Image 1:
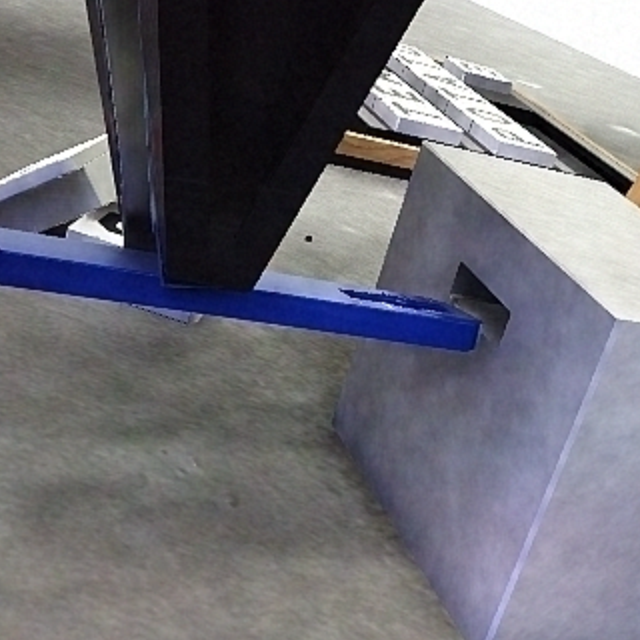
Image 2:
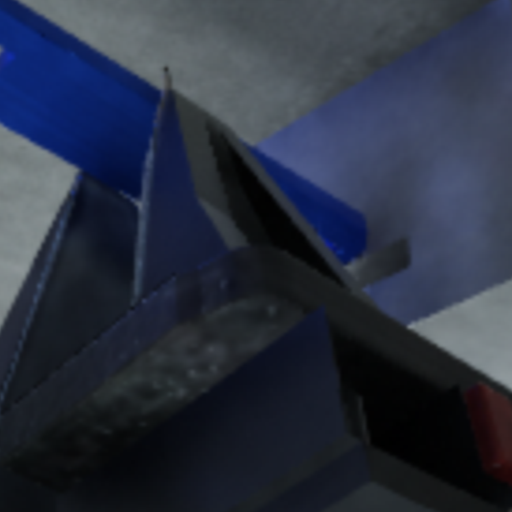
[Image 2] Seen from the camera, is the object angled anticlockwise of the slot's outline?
Yes
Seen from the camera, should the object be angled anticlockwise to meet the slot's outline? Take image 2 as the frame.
No
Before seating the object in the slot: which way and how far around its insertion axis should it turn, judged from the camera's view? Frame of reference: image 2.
clockwise 12°
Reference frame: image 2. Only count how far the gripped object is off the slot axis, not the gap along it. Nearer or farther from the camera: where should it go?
nearer
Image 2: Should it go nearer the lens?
Yes
